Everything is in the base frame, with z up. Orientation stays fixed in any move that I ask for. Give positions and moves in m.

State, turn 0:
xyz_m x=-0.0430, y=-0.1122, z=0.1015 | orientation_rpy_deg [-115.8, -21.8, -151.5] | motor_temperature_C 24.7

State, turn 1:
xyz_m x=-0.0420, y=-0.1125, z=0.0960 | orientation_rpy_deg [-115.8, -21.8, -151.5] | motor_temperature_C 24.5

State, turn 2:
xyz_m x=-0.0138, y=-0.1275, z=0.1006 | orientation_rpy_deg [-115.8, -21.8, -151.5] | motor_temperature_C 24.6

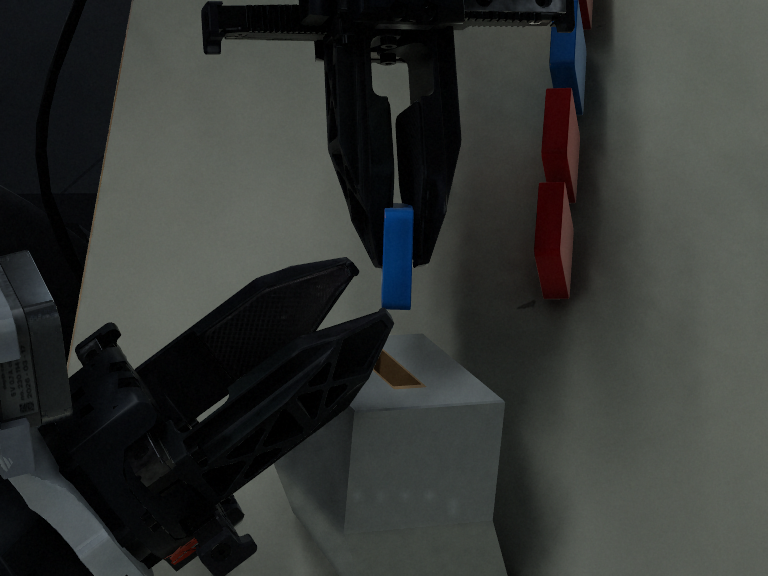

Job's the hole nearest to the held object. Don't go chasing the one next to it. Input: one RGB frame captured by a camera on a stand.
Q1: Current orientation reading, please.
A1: [-115.8, -21.8, -151.5]
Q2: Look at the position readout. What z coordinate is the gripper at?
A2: 0.1006
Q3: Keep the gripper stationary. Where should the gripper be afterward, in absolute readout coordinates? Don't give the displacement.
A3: x=-0.0138, y=-0.1275, z=0.1006
